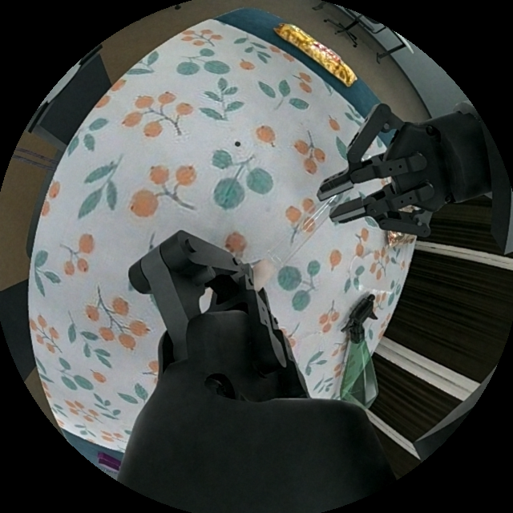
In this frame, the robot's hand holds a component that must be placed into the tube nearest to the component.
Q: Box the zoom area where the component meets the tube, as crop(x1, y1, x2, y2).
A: crop(220, 230, 320, 330)
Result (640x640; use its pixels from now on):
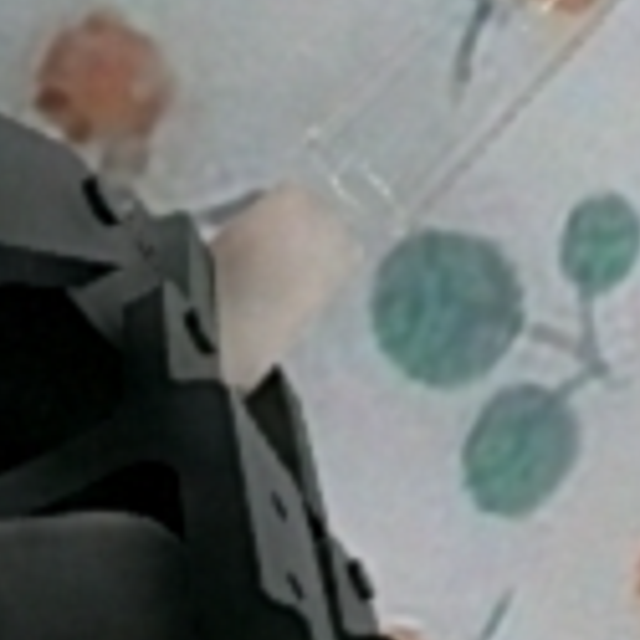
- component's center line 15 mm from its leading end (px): (246, 295)
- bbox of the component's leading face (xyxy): [280, 177, 365, 263]
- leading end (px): (322, 221)
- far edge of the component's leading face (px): (310, 233)
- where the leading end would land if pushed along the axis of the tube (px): (351, 191)
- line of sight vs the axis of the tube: 77.0°
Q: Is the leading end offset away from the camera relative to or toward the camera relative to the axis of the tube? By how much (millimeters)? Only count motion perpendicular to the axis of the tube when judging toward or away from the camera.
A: Can't tell exactly from this view: somewhere between 7 mm toward and 6 mm away. A closer look or another angle would help.
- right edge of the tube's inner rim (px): (398, 231)
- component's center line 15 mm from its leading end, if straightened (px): (246, 298)
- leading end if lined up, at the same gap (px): (324, 216)
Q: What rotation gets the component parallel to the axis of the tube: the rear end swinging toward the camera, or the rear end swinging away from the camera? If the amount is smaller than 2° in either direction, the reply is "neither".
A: away
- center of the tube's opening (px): (353, 186)
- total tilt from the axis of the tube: 7.0°
